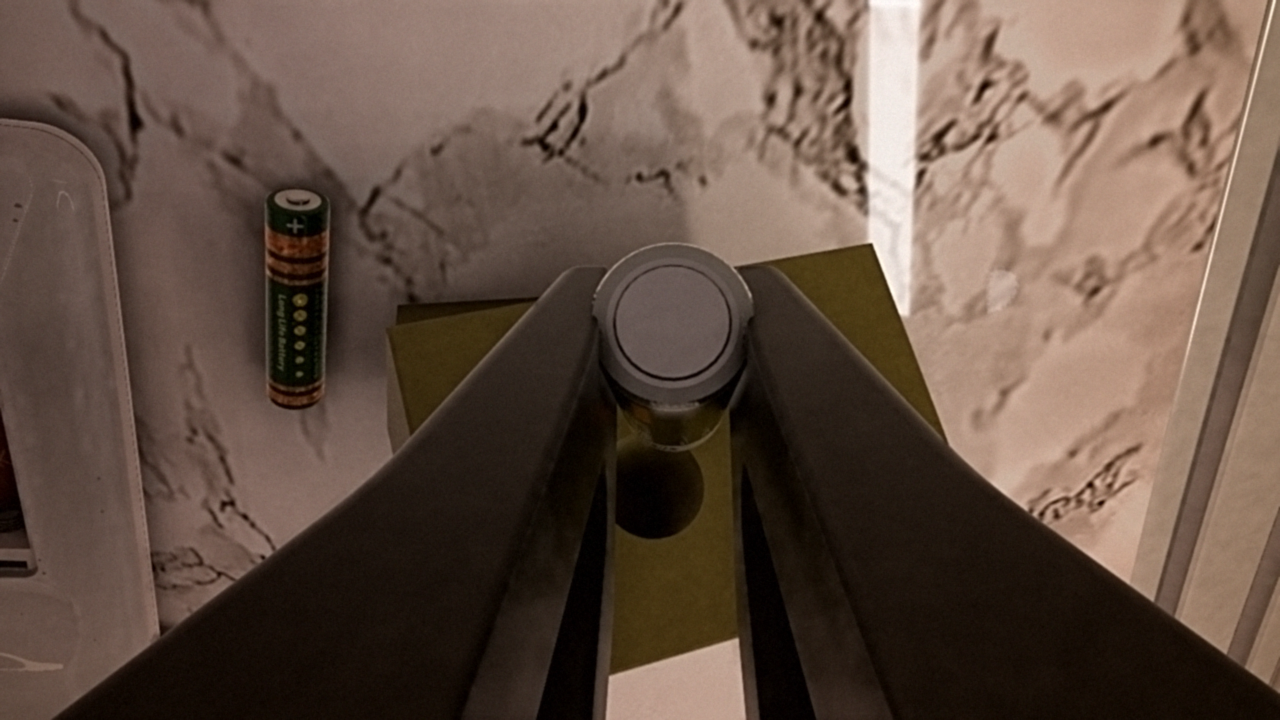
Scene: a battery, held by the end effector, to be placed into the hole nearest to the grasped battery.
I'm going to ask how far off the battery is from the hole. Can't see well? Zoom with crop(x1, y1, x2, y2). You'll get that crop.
crop(500, 180, 930, 610)
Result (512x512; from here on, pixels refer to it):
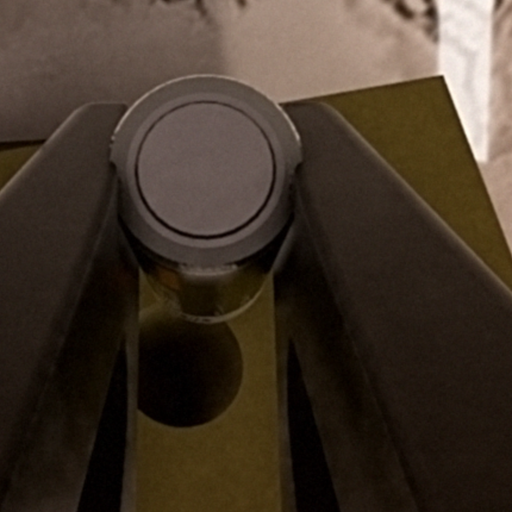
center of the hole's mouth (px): (180, 362)
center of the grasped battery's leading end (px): (206, 264)
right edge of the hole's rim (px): (243, 366)
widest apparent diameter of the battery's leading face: 120 px
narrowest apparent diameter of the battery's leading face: 118 px
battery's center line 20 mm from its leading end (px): (206, 231)
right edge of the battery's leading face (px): (266, 266)
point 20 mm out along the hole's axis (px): (234, 308)
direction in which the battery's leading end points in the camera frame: [0.03, 0.16, 0.99]
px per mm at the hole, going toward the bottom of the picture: 9.6
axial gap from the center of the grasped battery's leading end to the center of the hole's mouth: 22.6 mm
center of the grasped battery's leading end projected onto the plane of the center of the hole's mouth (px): (150, 332)
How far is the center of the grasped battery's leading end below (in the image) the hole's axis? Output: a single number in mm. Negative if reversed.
-3.0
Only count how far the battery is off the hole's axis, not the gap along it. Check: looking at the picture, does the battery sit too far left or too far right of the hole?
Too far left
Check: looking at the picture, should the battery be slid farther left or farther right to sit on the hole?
Farther right
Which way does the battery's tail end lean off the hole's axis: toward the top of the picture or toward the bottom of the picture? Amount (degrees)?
12° down
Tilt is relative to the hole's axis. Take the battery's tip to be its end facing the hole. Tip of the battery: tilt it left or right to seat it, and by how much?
Left by 15°
